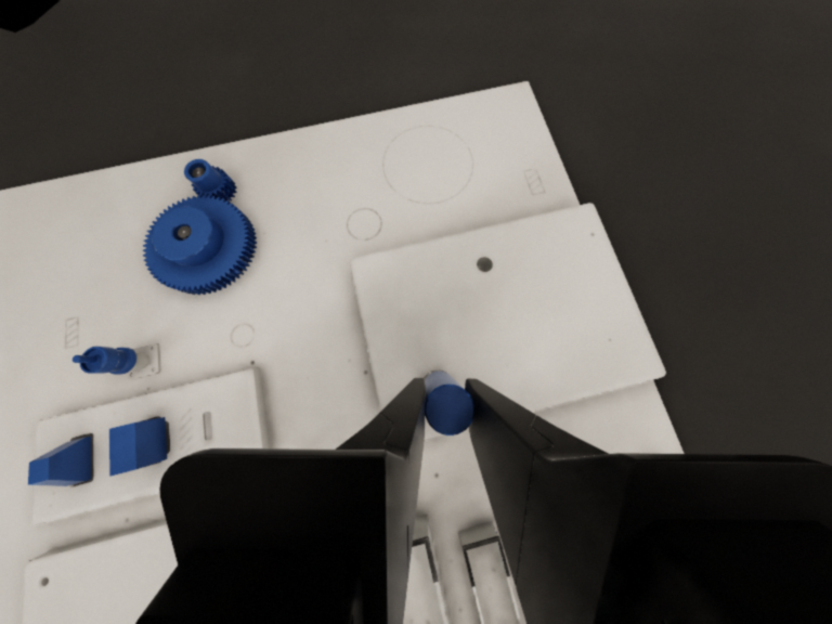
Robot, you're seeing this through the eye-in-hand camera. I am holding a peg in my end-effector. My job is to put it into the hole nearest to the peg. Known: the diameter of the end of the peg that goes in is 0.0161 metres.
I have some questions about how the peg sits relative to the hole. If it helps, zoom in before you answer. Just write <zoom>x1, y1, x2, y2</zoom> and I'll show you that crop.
<zoom>400, 330, 510, 440</zoom>
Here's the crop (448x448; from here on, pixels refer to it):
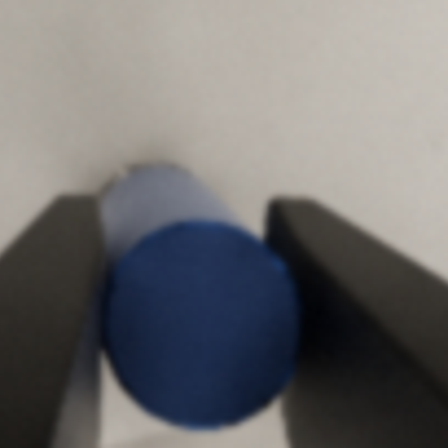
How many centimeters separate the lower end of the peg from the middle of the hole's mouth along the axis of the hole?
Can't tell exactly from nearly end-on: about 0.00 to 1.60 cm. A look from the side would help.
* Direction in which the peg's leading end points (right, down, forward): [0.02, 0.12, 0.99]
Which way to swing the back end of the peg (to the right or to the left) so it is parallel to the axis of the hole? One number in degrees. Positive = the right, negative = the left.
1
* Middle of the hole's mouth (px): [155, 228]
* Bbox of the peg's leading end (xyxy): [94, 165, 225, 299]
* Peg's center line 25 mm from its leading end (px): [176, 267]
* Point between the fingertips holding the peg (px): [167, 249]
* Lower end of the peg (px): [160, 232]
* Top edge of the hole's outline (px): [154, 160]
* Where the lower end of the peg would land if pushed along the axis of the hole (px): [155, 229]
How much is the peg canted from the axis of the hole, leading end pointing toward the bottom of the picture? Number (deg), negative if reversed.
-5
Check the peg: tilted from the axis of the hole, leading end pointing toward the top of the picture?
Yes
